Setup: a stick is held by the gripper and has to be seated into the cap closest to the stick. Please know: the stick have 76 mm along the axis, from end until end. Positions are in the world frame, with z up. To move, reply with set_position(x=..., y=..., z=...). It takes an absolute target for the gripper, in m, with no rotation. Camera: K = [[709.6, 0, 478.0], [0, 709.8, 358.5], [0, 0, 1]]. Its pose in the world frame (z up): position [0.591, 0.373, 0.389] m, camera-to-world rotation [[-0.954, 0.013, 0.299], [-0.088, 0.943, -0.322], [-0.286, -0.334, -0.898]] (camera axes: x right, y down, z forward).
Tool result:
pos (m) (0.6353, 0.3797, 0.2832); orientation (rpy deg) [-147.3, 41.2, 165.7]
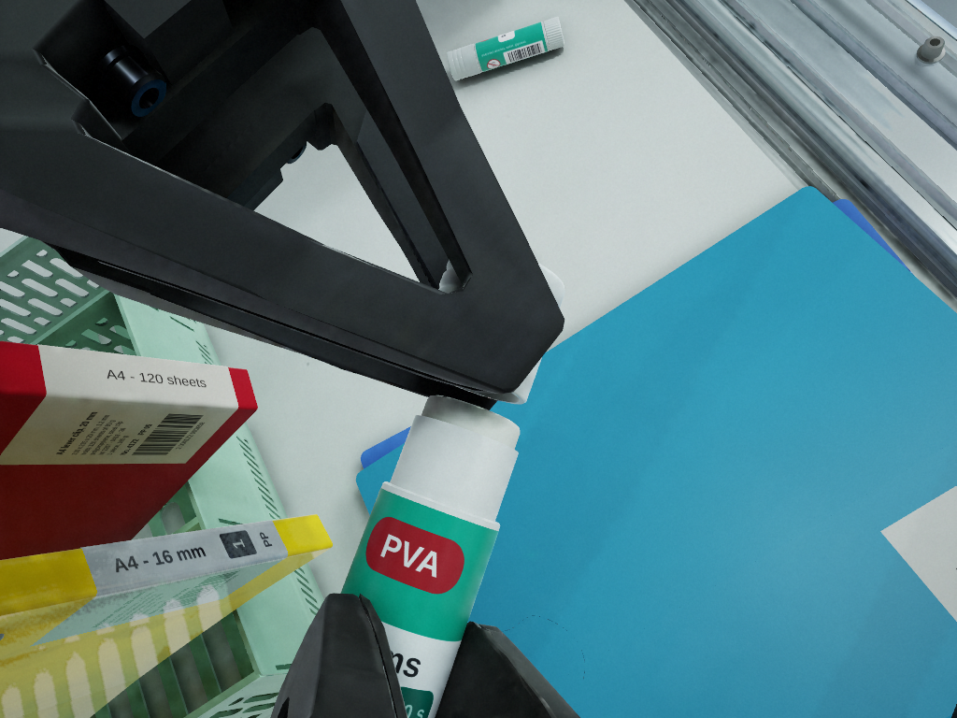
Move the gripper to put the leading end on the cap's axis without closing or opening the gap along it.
set_position(x=0.6376, y=0.3791, z=0.2847)
